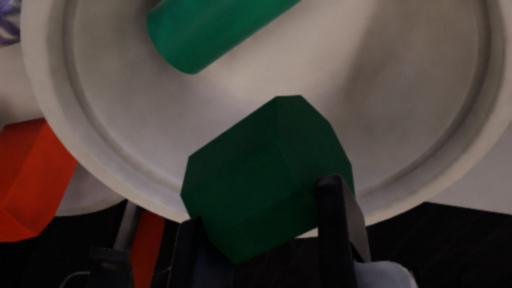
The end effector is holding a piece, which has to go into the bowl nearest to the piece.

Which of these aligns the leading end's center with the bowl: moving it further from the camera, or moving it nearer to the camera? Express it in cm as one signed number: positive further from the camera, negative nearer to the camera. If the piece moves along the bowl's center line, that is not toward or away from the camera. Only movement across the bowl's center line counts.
-1.2
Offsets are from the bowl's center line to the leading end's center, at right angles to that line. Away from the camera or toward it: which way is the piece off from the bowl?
away
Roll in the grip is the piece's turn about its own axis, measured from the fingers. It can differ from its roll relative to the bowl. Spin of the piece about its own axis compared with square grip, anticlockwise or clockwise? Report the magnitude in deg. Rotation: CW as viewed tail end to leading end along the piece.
anticlockwise, 14°
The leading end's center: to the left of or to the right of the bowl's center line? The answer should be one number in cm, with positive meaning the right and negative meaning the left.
0.0
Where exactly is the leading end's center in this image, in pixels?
[270, 136]
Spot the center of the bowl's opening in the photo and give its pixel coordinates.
[270, 107]
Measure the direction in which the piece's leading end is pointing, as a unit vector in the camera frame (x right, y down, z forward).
[0.05, -0.71, 0.71]
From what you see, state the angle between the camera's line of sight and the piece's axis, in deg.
44°
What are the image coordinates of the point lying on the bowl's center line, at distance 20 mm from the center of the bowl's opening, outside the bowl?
[268, 152]
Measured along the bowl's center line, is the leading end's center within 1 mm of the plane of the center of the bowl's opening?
yes
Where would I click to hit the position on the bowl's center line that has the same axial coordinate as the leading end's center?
[270, 109]
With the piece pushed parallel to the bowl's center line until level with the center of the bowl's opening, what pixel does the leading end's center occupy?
[270, 134]
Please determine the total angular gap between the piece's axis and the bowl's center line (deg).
1°
